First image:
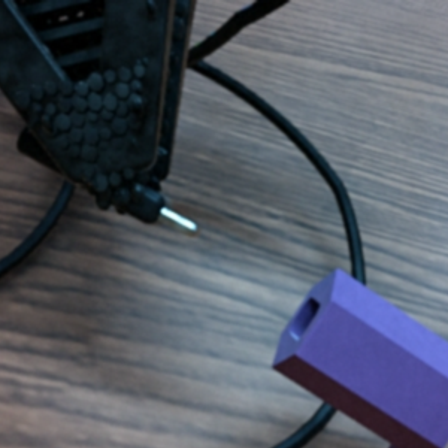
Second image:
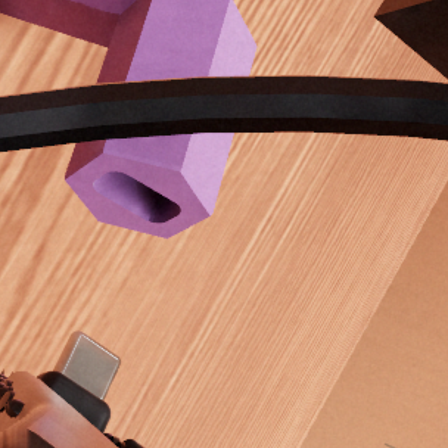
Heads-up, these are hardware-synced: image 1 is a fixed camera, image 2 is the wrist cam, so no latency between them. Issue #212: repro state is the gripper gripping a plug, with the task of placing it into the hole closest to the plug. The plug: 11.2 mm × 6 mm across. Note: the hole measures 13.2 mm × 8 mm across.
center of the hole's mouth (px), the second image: (136, 198)
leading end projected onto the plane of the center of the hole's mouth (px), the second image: (144, 192)
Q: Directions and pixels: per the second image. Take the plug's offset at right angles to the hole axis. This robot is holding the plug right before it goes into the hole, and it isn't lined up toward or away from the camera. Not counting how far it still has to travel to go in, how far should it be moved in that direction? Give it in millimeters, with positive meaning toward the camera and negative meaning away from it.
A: -2.1 mm
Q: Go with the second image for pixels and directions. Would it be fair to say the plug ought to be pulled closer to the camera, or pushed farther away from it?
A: pushed
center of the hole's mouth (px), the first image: (304, 317)
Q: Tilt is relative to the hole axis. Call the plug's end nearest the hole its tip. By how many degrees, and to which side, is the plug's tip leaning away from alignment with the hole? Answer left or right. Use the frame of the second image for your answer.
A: 8 degrees, right
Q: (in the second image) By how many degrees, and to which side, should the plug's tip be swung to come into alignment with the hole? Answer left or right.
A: 8 degrees, left
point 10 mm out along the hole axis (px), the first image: (260, 289)
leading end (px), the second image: (98, 344)
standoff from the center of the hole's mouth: 25.3 mm
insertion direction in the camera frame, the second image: [0.29, -0.85, 0.43]
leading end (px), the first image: (198, 233)
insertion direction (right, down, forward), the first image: [0.82, 0.55, 0.16]
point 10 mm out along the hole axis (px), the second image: (119, 254)
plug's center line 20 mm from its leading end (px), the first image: (101, 180)
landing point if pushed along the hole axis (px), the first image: (310, 307)
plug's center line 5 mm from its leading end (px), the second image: (83, 375)
